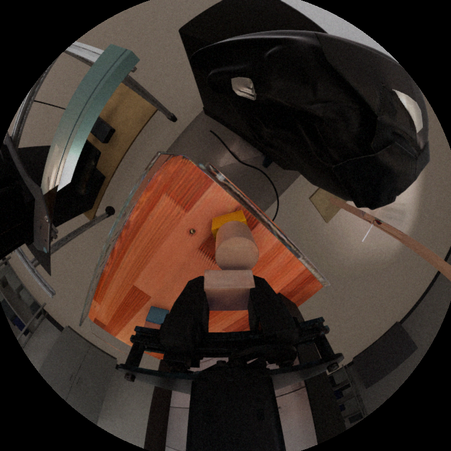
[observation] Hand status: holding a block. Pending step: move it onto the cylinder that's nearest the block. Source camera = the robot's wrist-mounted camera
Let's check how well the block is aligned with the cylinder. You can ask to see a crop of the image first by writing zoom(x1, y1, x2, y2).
zoom(180, 210, 310, 340)
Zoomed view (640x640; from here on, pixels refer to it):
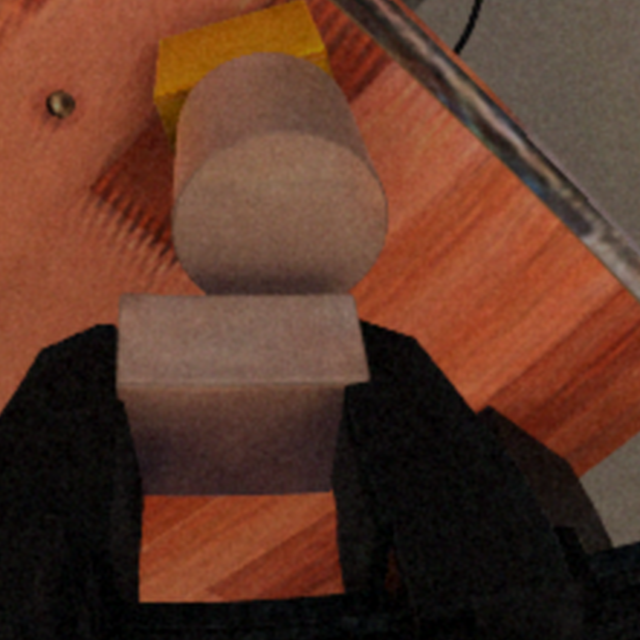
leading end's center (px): x=229, y=359
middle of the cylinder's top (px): x=281, y=231
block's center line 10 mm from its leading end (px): x=233, y=419
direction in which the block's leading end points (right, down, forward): [-0.05, -0.55, 0.83]
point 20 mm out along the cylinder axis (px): x=297, y=326
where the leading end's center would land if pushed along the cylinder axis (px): x=228, y=339
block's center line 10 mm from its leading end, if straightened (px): x=232, y=409
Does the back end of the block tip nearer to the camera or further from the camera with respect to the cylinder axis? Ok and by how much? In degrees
further, 12.1°
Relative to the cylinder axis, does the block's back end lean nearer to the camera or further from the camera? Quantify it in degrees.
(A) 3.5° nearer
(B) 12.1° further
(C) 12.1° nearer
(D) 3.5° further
B
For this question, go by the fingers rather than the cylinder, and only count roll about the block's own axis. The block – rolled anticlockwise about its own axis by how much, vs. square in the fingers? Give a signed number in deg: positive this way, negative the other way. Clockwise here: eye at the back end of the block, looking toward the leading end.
-5.6
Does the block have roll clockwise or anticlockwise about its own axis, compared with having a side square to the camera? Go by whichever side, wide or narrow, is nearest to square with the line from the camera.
clockwise
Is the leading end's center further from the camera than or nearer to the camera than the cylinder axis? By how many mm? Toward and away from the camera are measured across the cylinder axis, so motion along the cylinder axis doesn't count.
further, 17.6 mm
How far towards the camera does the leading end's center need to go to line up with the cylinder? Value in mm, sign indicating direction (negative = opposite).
17.6
